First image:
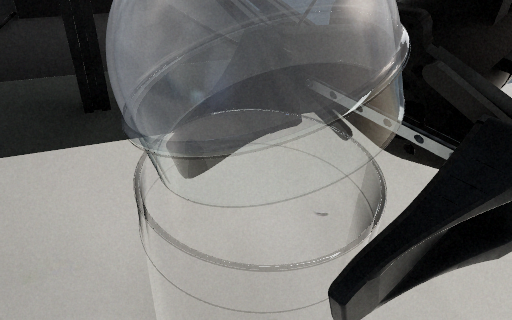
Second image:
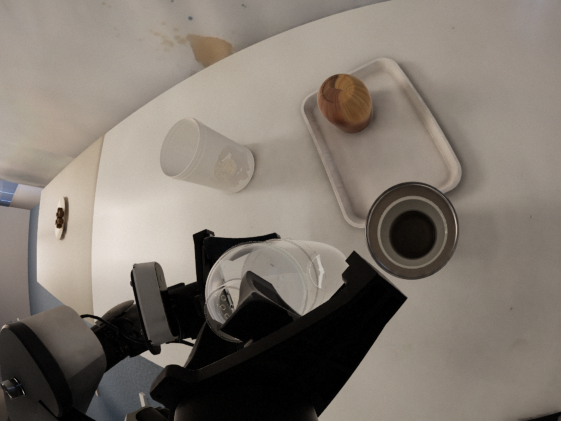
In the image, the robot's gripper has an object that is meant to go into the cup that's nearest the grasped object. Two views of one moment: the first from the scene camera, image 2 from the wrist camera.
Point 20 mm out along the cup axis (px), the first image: (264, 121)
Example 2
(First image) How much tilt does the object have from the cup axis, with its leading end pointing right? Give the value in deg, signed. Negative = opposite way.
+19
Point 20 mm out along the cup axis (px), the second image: (265, 285)
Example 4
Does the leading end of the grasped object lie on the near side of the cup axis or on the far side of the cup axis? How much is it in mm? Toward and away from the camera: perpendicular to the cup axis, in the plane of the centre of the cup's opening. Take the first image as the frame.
3.0 mm to the far side
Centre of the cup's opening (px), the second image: (276, 283)
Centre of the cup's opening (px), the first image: (260, 170)
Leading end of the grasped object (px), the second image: (262, 286)
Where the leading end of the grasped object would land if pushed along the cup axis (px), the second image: (273, 284)
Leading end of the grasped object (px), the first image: (273, 119)
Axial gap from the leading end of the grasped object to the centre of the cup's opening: 18.9 mm
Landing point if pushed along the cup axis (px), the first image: (269, 165)
